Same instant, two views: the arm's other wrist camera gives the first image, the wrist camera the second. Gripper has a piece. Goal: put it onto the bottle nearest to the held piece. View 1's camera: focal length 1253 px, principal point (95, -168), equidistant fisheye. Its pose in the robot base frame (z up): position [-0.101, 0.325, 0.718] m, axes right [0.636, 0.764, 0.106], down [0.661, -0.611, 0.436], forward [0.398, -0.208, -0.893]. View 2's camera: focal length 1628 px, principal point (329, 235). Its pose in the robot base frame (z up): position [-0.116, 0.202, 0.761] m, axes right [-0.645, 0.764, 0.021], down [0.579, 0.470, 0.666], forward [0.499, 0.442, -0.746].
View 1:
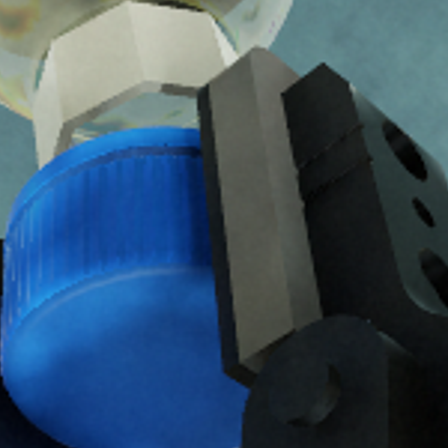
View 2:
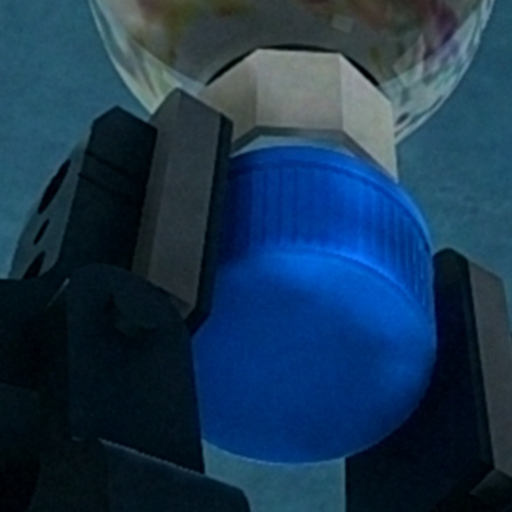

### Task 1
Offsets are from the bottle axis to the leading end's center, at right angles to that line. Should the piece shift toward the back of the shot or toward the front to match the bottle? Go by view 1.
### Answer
Toward the back

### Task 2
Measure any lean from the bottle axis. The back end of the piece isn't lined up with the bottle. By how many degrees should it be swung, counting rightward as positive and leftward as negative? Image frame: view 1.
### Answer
+6°

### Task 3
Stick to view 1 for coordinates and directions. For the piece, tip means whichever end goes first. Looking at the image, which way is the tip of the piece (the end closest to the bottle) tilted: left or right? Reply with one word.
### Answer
right

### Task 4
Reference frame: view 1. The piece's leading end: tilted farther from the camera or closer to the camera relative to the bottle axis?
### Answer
Farther

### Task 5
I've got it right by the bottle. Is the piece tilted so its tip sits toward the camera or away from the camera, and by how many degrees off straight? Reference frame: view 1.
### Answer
Tip away from the camera, 2°

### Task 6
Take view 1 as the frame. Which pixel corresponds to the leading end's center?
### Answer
(158, 241)

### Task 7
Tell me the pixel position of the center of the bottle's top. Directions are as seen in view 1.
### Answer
(157, 171)

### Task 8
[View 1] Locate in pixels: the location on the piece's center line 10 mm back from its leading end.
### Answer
(161, 313)

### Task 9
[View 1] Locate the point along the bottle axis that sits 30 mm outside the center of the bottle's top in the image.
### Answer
(206, 386)

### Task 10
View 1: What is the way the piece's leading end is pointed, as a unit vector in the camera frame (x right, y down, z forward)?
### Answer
[0.01, -0.43, 0.90]

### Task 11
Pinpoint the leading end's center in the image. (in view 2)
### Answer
(293, 260)

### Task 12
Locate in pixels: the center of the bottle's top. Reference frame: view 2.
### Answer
(292, 206)

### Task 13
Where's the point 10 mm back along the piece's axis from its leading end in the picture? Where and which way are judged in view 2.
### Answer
(292, 316)

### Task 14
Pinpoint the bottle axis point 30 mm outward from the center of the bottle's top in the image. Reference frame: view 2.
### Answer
(293, 397)

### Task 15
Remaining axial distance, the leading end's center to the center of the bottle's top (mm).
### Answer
11.0 mm

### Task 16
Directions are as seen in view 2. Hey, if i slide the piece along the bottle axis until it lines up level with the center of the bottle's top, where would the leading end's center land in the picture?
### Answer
(293, 196)

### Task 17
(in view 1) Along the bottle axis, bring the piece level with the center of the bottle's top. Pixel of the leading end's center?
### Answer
(143, 170)
